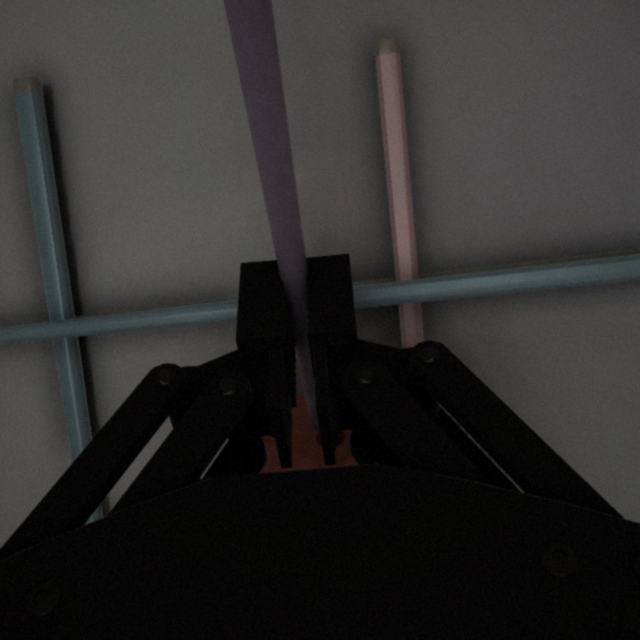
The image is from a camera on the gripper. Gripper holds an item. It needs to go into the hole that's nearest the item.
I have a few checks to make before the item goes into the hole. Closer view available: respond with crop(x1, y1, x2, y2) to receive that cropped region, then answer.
crop(270, 330, 420, 480)
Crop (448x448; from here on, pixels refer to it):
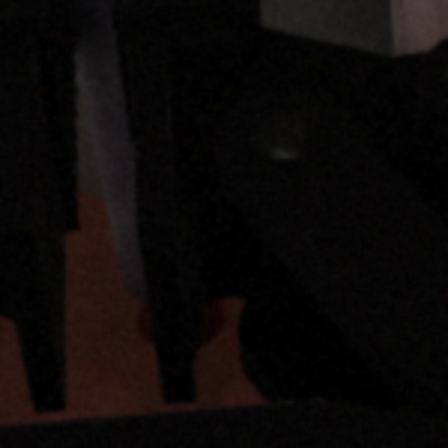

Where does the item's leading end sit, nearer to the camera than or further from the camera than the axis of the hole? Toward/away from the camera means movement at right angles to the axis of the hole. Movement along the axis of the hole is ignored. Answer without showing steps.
further

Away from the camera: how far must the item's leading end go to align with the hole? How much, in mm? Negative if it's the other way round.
-2.0

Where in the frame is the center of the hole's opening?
(181, 318)

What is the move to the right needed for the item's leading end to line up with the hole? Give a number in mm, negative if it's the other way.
+2.1

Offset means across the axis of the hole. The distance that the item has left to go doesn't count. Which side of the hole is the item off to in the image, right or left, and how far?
Left, 2.1 mm

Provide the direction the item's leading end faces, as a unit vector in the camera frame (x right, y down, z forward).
[0.09, 0.64, 0.76]

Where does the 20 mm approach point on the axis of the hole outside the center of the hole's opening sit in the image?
(152, 117)

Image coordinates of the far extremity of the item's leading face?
(145, 269)

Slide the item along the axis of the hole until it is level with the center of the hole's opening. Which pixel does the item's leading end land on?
(150, 303)

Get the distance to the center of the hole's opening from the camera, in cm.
17.2 cm

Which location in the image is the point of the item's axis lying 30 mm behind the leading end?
(107, 43)

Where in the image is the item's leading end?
(148, 289)

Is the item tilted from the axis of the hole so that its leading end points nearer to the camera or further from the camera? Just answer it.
further

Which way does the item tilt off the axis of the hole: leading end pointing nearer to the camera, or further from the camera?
further

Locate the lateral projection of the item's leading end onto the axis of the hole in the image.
(179, 304)

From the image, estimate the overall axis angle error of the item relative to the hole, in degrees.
12°
